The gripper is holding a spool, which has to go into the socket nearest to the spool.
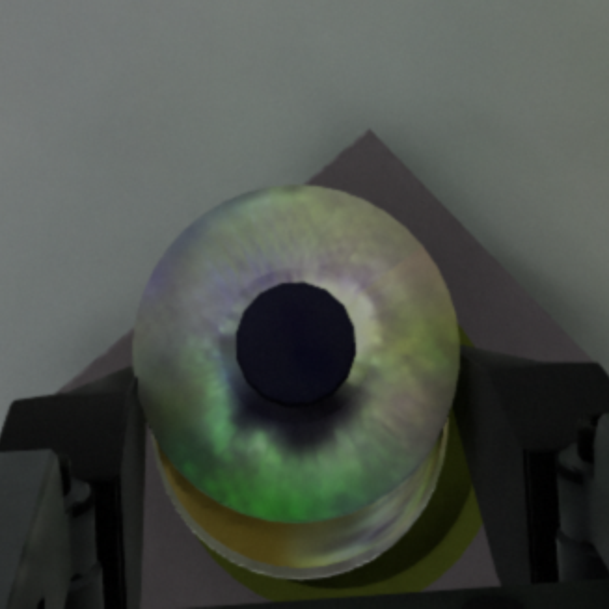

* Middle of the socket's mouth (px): [333, 428]
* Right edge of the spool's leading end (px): [447, 414]
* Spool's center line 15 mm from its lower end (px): [297, 379]
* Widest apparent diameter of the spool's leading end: 310 px
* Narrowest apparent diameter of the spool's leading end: 294 px
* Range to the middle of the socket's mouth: 28.0 cm
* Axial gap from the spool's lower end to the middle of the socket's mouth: 33 mm
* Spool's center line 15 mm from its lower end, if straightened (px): [297, 378]
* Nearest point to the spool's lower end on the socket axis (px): [332, 350]
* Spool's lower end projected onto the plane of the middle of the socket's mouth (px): [303, 489]
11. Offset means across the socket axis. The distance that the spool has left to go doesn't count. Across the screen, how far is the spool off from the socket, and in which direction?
5 mm to the left
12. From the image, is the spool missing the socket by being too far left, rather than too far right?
Yes
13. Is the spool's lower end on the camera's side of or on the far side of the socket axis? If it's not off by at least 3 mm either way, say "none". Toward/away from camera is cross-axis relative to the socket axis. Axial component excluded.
Camera's side
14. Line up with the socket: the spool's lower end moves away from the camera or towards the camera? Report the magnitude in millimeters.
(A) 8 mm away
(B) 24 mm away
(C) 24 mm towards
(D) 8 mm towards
A
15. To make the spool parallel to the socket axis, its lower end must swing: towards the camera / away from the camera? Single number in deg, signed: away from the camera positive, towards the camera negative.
0
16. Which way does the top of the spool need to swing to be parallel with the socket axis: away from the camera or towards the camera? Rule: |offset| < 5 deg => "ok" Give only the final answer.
ok
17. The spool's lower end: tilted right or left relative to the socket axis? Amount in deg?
0 deg
